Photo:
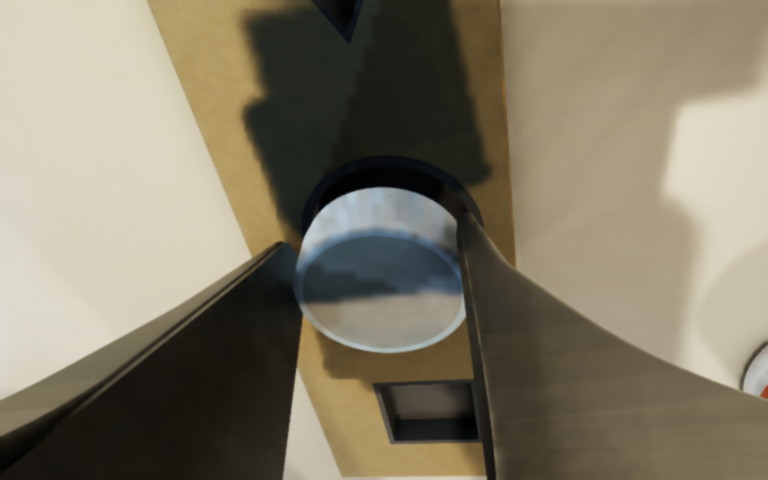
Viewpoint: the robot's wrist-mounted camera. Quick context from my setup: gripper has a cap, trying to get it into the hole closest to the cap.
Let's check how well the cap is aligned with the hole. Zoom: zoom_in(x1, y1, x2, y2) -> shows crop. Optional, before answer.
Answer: zoom_in(170, 50, 500, 380)
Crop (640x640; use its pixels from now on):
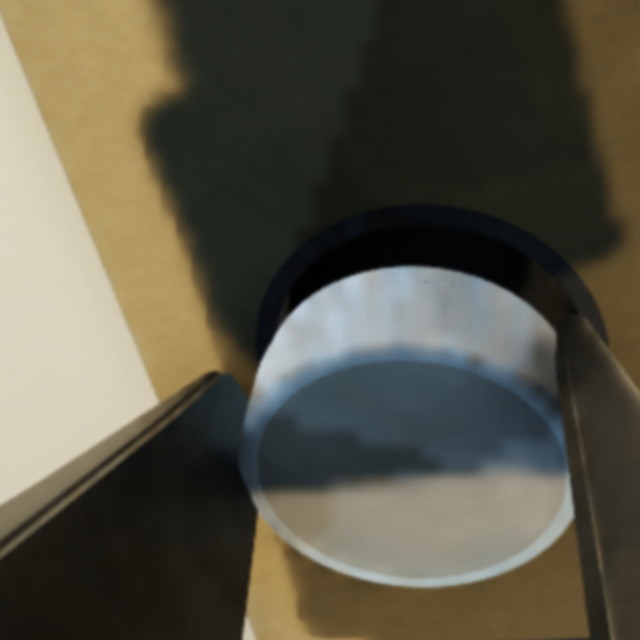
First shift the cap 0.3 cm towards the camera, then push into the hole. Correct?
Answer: No. That move goes the wrong way. Swing the cap's rear end 3° left and 4° towards the camera, pivoting on its leading end. Move the cap 0.3 cm away from the camera. Then push it straight in.
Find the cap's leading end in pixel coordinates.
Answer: [419, 395]
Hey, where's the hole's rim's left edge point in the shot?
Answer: [275, 338]
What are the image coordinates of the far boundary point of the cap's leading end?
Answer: [401, 499]
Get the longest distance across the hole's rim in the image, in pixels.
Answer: 314 px
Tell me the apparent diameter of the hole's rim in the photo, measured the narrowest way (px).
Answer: 255 px
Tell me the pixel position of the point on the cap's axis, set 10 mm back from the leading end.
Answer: [413, 452]
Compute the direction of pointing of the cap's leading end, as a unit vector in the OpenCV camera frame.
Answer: [0.07, -0.64, 0.76]
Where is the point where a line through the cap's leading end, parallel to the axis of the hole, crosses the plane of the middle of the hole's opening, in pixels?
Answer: [427, 346]
